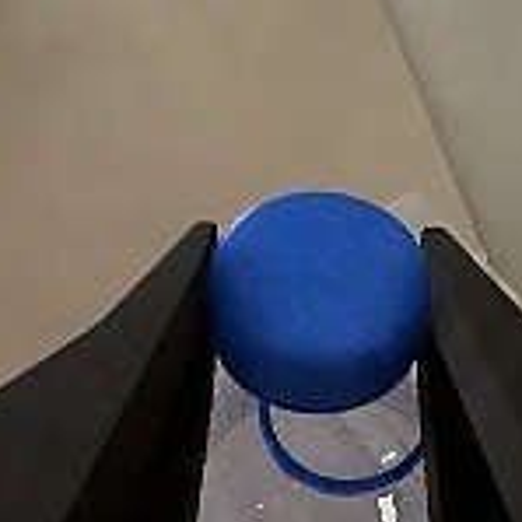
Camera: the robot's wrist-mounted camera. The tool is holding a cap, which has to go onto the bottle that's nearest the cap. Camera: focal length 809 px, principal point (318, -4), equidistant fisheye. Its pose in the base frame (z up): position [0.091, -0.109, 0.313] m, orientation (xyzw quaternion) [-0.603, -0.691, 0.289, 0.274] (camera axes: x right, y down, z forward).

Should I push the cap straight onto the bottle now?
No. Swing the cap's rear end 9 degrees toward the camera, pivoting on its lower end. Shift the cap 6.4 mm right and 3.4 mm toward the camera. Then push it straight on.
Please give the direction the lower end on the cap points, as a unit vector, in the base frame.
[0.15, 0.02, -0.99]
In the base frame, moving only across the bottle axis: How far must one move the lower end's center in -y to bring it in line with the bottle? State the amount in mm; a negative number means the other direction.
-6.4
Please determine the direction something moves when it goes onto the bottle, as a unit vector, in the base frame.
[0.00, 0.00, -1.00]
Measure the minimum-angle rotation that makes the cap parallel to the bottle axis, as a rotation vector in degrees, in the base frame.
[-1, 9, 0]
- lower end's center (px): (317, 322)
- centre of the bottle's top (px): (353, 385)
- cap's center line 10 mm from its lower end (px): (318, 281)
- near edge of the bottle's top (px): (343, 464)
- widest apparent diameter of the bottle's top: 167 px
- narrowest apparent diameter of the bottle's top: 150 px
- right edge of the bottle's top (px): (436, 393)
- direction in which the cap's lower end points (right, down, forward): [-0.03, 0.83, 0.56]
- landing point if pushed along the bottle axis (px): (314, 360)
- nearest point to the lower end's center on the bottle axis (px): (360, 349)
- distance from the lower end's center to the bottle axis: 7.2 mm
